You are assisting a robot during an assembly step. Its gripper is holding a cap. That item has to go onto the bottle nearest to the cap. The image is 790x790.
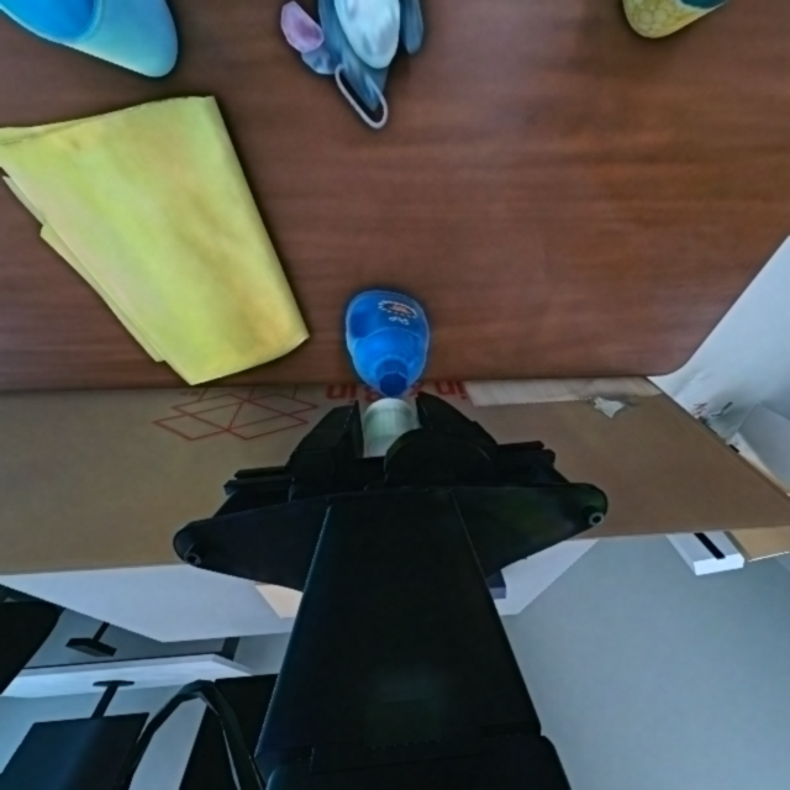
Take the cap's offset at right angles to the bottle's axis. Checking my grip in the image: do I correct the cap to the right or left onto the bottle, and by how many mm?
Right, 3.5 mm

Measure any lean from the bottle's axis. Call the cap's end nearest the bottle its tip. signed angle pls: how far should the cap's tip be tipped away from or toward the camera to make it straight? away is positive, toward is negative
-5°

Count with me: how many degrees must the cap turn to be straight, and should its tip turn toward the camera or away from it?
5 degrees, toward the camera.

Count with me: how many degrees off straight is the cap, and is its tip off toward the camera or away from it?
5 degrees, away from the camera.

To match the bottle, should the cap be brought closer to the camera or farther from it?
Farther

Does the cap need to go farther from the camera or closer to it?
Farther from the camera, by 1.9 mm.

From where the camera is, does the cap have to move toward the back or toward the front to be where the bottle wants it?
back
